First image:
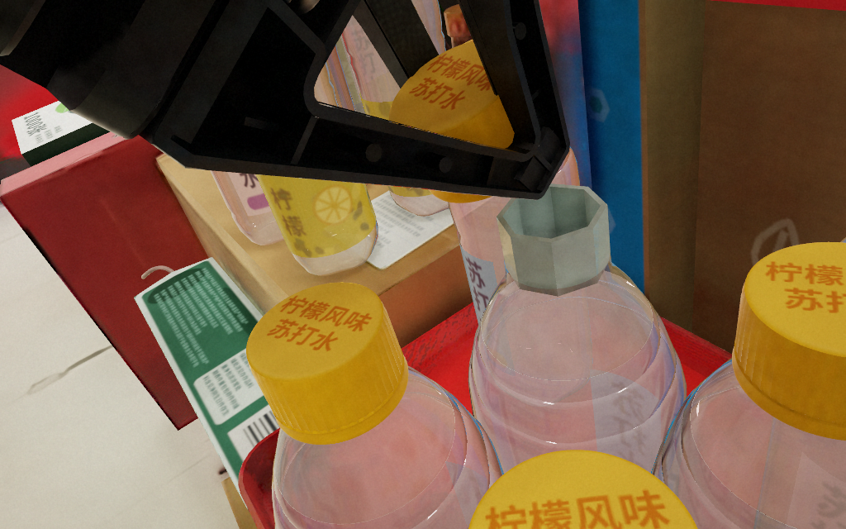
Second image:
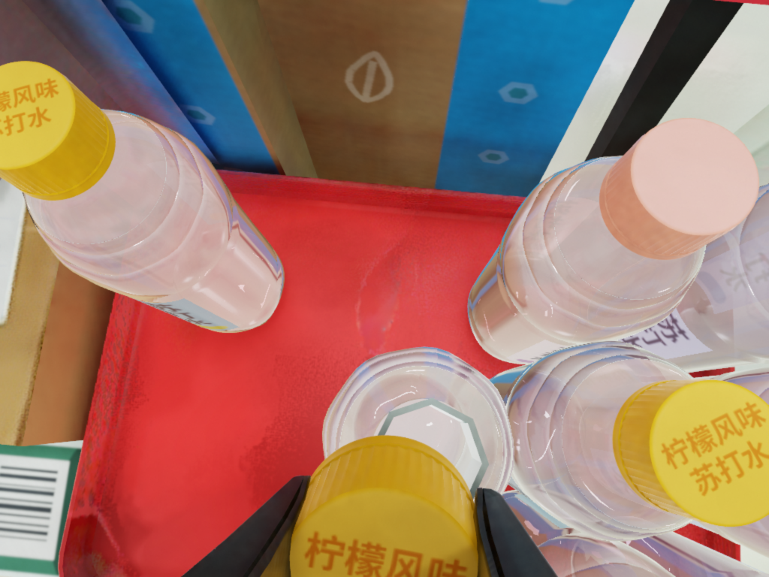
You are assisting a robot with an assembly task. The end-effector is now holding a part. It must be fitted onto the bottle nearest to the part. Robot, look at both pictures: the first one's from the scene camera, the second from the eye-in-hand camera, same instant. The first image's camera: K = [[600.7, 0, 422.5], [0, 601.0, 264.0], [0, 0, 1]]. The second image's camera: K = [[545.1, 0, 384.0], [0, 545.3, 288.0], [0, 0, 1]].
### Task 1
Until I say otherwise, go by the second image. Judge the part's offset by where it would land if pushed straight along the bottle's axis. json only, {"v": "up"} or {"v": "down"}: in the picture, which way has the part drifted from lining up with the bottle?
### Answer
{"v": "down"}
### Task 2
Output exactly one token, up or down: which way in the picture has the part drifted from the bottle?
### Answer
down
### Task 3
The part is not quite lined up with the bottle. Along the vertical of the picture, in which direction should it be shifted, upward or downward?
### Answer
Upward
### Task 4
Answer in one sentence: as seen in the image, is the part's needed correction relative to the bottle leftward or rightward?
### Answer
Its needed correction is rightward.
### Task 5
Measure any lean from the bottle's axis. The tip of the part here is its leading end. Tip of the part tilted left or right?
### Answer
Right
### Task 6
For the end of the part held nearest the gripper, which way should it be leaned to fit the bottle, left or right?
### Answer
right
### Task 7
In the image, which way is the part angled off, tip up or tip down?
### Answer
Tip up
